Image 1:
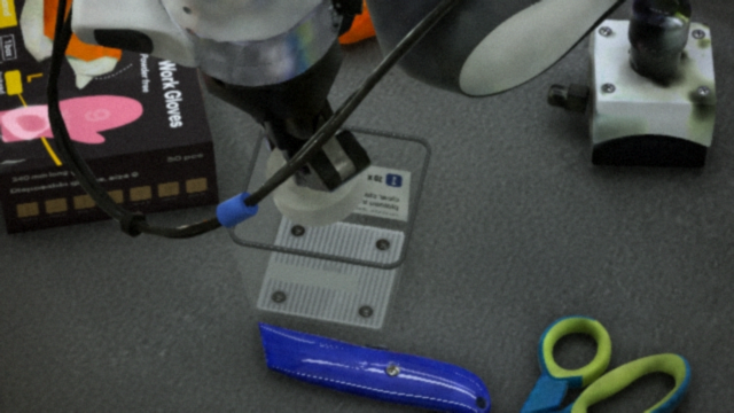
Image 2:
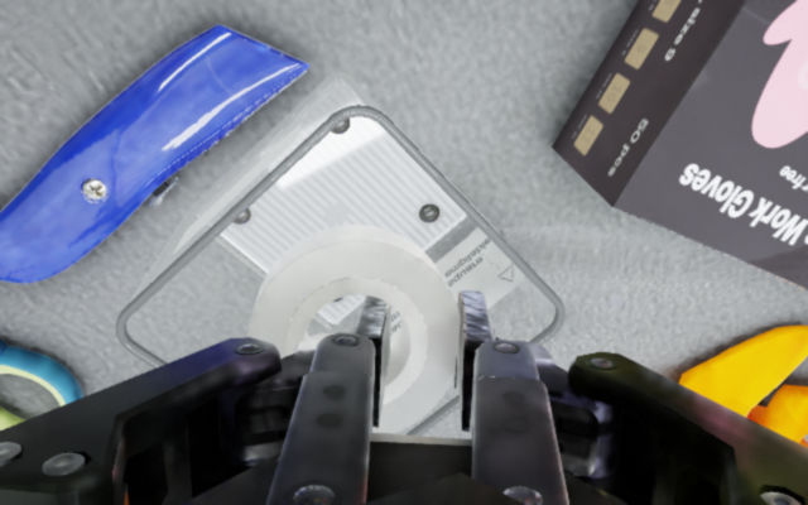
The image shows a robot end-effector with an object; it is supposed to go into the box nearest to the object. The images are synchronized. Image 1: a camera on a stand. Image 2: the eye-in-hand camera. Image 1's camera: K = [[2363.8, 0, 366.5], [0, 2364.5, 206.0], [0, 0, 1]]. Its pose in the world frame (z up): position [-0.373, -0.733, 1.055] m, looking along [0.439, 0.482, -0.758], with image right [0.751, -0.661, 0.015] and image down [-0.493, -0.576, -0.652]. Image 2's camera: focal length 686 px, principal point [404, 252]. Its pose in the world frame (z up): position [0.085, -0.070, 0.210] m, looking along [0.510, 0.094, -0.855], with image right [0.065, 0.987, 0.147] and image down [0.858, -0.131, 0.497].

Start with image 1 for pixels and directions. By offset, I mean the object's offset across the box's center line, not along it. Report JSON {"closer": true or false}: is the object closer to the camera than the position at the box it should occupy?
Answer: {"closer": true}
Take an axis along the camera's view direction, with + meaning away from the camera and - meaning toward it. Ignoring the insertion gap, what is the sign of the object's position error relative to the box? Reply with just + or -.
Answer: -
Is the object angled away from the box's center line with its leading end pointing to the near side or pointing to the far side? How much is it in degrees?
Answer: far side, 11 degrees
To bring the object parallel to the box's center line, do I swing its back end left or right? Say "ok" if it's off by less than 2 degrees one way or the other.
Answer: right
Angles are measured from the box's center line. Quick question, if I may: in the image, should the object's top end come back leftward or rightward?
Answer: It should come back 11° rightward.
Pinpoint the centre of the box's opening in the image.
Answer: [331, 188]
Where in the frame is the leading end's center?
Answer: [319, 185]
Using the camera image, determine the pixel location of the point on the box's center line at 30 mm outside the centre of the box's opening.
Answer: [332, 152]
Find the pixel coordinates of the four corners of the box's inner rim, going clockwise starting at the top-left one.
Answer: [268, 114], [429, 140], [398, 265], [230, 237]
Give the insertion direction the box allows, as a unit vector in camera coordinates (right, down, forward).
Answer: [-0.02, 0.65, 0.76]
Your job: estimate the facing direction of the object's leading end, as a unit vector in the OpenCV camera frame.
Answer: [0.18, 0.48, 0.86]
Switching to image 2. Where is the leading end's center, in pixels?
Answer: [354, 319]
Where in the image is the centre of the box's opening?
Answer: [352, 326]
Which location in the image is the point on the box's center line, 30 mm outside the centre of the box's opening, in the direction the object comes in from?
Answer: [362, 395]
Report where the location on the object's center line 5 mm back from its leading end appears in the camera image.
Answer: [354, 326]
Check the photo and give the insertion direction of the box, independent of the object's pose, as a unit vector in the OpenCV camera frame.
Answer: [-0.15, -0.50, 0.86]
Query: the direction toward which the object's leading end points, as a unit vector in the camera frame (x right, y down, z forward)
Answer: [-0.11, -0.25, 0.96]
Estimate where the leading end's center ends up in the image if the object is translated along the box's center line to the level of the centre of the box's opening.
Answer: [351, 302]
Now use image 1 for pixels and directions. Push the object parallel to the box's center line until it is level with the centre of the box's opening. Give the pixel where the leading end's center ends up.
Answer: [319, 194]
